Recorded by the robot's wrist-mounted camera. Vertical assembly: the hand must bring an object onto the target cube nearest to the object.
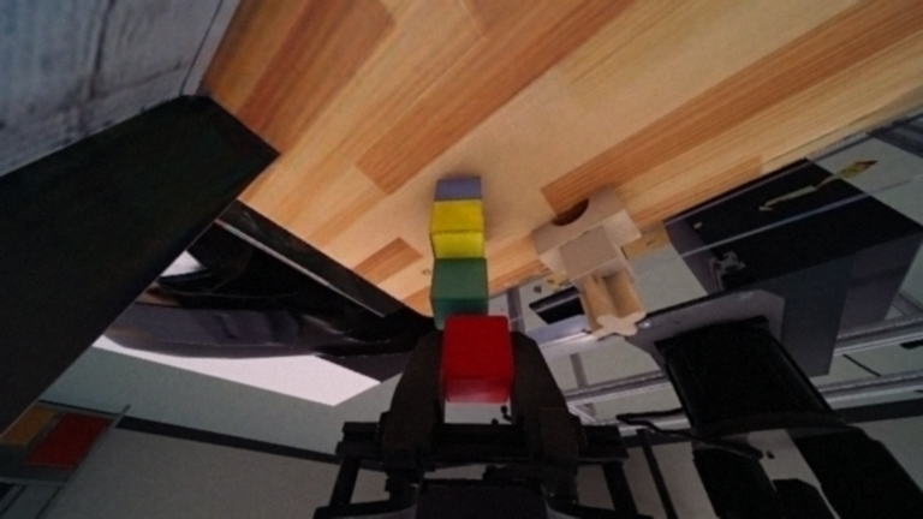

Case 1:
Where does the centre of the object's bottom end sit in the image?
(476, 331)
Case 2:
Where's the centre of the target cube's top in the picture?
(460, 316)
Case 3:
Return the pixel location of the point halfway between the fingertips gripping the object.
(476, 345)
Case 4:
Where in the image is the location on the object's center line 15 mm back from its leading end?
(476, 360)
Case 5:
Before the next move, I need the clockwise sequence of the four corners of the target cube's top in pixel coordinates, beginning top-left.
(429, 299), (488, 298), (487, 330), (436, 330)
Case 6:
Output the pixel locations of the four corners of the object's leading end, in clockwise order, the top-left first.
(445, 314), (507, 314), (503, 346), (449, 346)
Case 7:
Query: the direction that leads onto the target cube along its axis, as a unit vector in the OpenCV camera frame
[0.02, -0.72, 0.69]
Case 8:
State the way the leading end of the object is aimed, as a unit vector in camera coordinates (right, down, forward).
[0.02, -0.71, 0.70]
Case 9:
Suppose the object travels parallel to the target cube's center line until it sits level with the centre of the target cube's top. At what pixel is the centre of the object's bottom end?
(475, 316)
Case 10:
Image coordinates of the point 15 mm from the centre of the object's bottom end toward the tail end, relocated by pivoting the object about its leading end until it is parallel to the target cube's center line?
(476, 360)
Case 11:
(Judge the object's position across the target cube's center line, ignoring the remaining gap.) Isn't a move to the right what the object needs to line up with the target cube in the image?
No
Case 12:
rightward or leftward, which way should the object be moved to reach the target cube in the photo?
leftward
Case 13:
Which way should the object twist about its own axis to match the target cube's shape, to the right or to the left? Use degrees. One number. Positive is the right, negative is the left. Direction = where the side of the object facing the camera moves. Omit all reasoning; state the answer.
-1
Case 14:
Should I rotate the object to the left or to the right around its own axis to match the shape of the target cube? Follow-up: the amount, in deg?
Left, 1°
